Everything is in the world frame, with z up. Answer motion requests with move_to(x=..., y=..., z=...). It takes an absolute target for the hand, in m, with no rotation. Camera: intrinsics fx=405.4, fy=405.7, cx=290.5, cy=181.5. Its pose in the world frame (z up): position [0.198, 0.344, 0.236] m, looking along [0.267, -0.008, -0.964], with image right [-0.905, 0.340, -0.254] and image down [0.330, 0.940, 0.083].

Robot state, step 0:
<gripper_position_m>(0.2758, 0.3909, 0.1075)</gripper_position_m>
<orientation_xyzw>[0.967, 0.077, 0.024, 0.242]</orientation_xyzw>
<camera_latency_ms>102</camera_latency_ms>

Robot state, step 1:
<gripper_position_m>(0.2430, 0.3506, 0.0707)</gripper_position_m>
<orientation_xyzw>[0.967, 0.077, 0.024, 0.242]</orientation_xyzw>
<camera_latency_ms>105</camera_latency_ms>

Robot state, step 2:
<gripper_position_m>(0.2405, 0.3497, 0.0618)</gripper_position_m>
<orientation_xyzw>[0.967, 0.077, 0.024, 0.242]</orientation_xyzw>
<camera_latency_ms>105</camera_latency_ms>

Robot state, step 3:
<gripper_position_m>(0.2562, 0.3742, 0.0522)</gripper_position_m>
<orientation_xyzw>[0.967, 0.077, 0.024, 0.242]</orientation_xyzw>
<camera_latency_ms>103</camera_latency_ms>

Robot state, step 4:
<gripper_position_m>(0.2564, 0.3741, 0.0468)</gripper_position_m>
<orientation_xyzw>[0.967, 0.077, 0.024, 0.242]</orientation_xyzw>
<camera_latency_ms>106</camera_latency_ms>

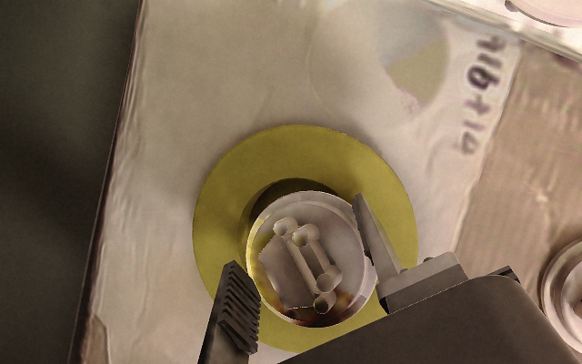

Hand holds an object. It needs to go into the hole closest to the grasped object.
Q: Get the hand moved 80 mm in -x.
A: move_to(x=0.1764, y=0.3741, z=0.0468)
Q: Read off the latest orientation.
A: [0.967, 0.077, 0.024, 0.242]
